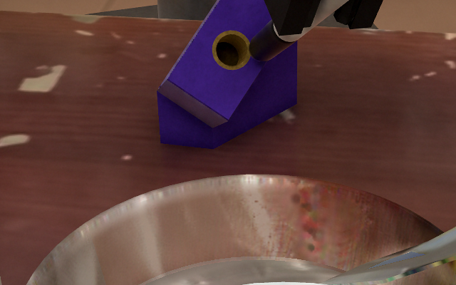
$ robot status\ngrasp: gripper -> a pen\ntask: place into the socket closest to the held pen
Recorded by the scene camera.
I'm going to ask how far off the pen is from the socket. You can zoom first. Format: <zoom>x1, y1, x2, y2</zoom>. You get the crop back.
<zoom>180, 0, 330, 150</zoom>
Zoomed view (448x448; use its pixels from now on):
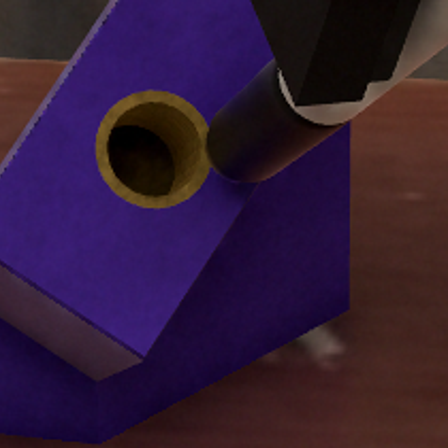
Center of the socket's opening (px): (154, 149)
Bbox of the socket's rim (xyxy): [106, 101, 201, 196]
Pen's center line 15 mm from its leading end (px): (279, 115)
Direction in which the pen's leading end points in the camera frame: [-0.28, 0.17, 0.95]
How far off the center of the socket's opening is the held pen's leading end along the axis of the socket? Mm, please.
Can't tell exactly from nearly end-on: probably 0 to 13 mm. A side view would help.
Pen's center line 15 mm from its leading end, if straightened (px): (262, 131)
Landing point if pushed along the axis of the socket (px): (233, 153)
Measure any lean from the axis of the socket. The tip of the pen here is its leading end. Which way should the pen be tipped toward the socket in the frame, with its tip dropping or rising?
rising
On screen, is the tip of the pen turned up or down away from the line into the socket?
down
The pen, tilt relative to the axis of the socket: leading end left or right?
Left
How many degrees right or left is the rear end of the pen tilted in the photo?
7° right.
